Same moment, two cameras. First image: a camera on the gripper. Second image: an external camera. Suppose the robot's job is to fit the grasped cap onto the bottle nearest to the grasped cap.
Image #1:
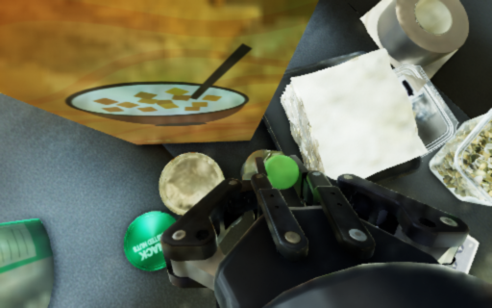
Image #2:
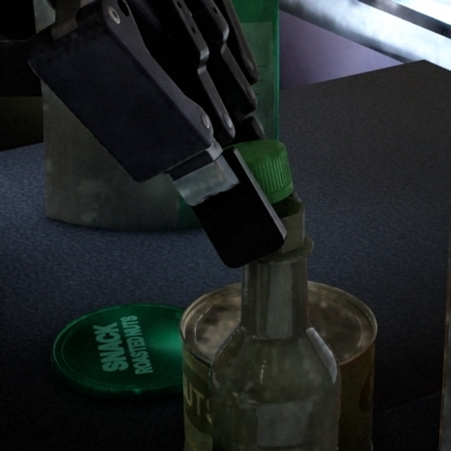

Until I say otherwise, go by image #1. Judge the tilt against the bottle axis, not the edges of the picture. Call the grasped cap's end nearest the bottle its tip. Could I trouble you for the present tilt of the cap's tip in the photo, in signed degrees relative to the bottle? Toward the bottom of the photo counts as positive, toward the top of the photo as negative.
-9°
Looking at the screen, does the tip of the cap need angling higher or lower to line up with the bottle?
Lower
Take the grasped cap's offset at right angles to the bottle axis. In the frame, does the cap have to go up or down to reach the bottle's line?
It has to go up in the frame.
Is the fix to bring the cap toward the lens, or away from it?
Away from the lens, 2.6 mm.
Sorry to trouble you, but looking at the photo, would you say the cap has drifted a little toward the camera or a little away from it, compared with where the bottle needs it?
toward
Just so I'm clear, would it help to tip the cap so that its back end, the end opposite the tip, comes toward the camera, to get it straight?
No
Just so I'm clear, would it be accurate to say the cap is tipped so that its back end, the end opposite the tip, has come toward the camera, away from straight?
Yes
